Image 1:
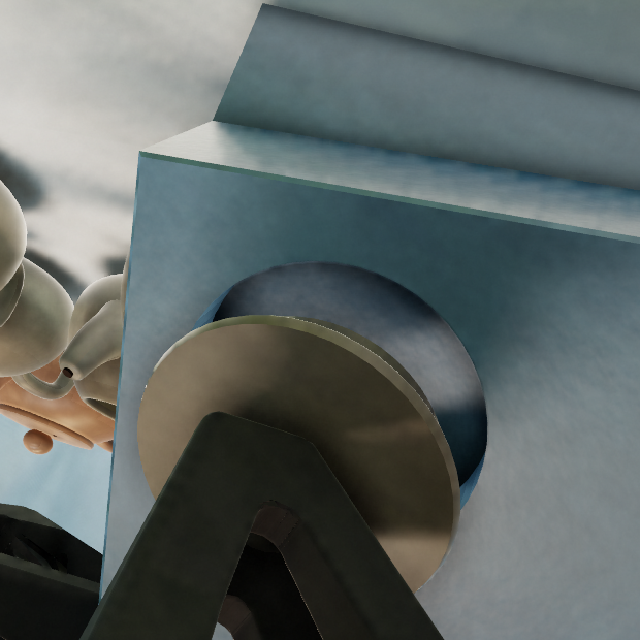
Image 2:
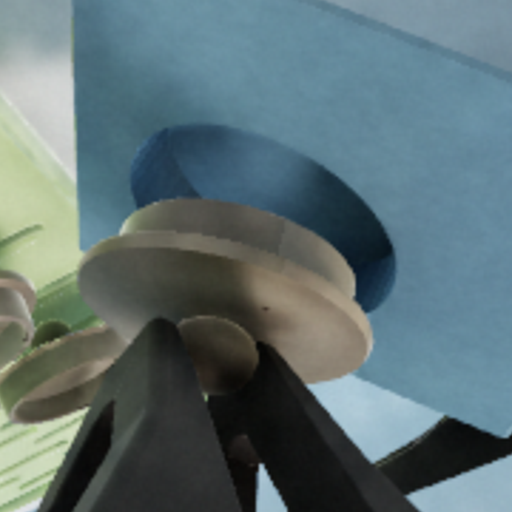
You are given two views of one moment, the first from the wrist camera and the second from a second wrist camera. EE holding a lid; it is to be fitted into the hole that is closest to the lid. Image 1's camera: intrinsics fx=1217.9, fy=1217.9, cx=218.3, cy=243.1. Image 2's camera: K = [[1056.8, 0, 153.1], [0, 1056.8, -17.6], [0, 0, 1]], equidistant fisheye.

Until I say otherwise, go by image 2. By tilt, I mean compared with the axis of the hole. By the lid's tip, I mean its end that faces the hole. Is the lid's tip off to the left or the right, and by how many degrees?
The left, 12°

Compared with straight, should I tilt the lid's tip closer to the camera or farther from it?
Farther from the camera.
